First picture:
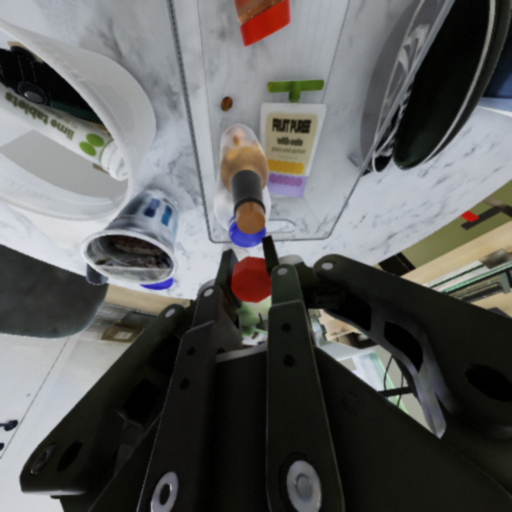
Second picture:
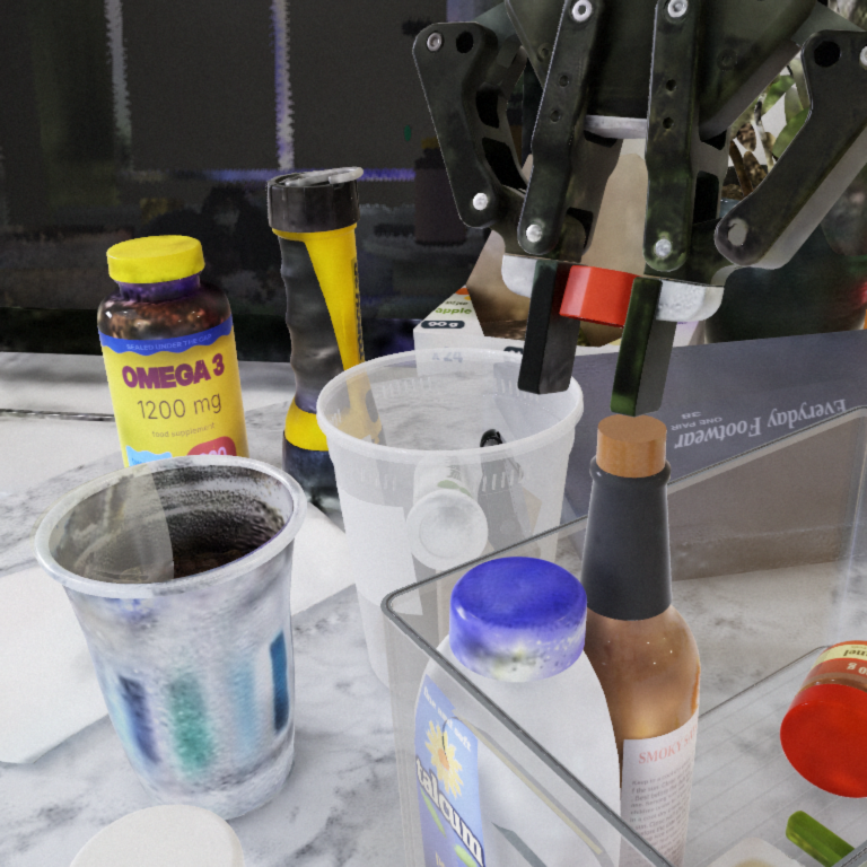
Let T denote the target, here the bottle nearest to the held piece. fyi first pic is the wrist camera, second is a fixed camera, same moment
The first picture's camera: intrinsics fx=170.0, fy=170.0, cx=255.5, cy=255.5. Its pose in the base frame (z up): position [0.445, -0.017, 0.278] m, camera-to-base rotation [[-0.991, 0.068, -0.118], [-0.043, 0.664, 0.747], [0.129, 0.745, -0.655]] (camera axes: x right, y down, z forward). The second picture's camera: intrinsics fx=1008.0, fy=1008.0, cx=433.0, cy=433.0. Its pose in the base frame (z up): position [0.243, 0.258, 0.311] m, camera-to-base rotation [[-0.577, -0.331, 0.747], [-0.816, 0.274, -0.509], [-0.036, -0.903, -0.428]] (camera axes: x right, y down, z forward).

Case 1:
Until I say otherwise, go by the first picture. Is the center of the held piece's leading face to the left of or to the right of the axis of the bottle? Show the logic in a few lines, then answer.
Leading end at (253, 273), bottle at (251, 223)
Gap along the axis ≈ 34.6 mm
Pushed straight on, it lands at (247, 235)
Its miss has a component of 5.6 px left
Scale that way ≈ 1.38 px/mm
Offset = 5.6 / 1.38 = 4.1 mm
Final answer: left
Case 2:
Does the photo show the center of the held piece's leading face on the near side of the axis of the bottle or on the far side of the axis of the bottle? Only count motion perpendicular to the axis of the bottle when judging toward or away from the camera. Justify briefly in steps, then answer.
The first picture: leading end at (253, 273), bottle at (251, 223)
The second picture: leading end at (602, 323), bottle at (632, 427)
Let g be the gap along the axis, d the offset away from the first picture's camera, and s the offset to the right in the first picture
s ≈ -4.1 mm
In the first picture it looks 30.0 mm out along the axis: 0.62 g + 0.79 d + 0.02 s = 30.0
In the second picture it looks 28.6 mm out along the axis: 0.91 g - 0.34 d - 0.24 s = 28.6
Solving: g = 34.5 mm, d = 11.0 mm
Final answer: far side
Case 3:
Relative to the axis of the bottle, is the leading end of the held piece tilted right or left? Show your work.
Leading end at (253, 273)
10 mm back along its center line: (252, 283)
If it were straight, that would be at (255, 287)
The difference has a component of 1.6 px left
At about 1.76 px/mm, that's 1.6 / 1.76 = 0.9 mm
Its tail end leans asin(0.9 / 10) = 5° that way, so its leading end points right
Final answer: right
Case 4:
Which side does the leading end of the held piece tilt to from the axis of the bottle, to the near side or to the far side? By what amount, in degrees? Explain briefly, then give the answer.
If it were straight, the held piece would be seen about 55° from end-on
It's seen about 32° from end-on
Its tail end leans 55 - 32 = 23° to the near side, so its leading end points to the far side
Final answer: 23° to the far side
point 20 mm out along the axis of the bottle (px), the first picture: (254, 243)
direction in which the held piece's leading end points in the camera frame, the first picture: [0.01, -0.44, 0.90]
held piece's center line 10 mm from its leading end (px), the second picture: (609, 287)
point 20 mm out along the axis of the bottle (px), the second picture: (635, 364)
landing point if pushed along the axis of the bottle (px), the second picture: (597, 435)
